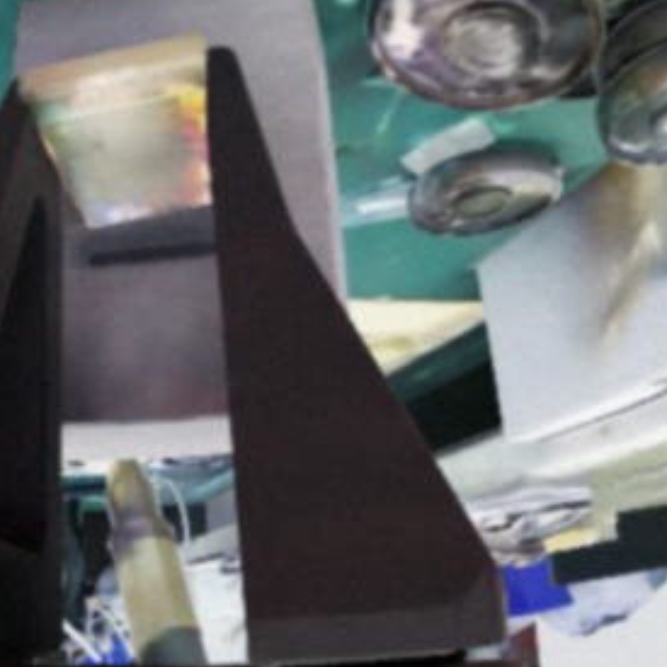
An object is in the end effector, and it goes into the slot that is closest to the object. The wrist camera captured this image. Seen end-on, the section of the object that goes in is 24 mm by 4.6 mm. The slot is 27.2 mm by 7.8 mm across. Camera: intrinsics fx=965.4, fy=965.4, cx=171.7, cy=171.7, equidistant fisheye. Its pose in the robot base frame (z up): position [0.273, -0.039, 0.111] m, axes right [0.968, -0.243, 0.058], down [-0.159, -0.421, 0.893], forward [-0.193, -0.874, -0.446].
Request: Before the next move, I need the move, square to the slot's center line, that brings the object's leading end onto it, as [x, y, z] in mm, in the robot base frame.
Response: [-5.2, 0.0, 2.4]
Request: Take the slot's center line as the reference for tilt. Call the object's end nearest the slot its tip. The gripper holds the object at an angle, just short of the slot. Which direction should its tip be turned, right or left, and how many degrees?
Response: Right, 3 degrees
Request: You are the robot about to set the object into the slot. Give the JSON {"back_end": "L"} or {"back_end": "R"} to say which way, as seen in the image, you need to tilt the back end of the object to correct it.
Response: {"back_end": "L"}
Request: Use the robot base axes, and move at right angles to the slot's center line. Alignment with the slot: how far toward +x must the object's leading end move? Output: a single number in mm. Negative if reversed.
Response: -5.2
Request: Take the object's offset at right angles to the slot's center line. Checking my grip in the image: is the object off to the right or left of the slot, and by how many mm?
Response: Right, 5.0 mm
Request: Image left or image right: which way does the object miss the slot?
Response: Image right
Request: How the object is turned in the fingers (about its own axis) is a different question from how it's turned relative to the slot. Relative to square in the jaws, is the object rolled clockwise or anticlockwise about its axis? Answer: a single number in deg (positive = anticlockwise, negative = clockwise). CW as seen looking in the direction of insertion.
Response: 7
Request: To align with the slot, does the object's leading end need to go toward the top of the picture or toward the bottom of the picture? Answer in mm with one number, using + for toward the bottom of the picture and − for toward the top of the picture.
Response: 2.7
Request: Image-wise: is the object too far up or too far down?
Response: Too far up
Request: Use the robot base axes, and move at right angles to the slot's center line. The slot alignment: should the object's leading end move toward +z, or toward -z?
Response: +z
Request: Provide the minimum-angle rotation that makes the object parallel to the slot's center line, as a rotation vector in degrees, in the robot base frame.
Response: [8, 0, 3]
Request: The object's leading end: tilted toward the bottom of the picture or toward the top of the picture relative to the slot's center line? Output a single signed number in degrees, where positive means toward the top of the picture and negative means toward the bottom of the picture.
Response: -8
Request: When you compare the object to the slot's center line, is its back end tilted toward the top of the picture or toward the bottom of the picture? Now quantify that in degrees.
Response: up, 8°
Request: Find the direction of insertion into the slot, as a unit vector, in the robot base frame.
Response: [0.00, -1.00, 0.00]
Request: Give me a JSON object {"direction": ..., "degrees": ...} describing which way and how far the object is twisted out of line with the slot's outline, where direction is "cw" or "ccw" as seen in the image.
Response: {"direction": "ccw", "degrees": 7}
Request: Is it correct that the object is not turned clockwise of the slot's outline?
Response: Yes
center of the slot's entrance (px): (142, 239)
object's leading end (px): (163, 203)
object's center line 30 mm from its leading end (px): (115, 79)
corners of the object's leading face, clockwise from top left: (86, 206), (238, 175), (242, 200), (87, 231)
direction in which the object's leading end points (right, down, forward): [0.19, 0.55, 0.81]
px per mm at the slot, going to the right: 6.1
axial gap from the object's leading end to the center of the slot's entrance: 6.7 mm
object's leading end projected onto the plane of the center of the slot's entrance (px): (173, 220)
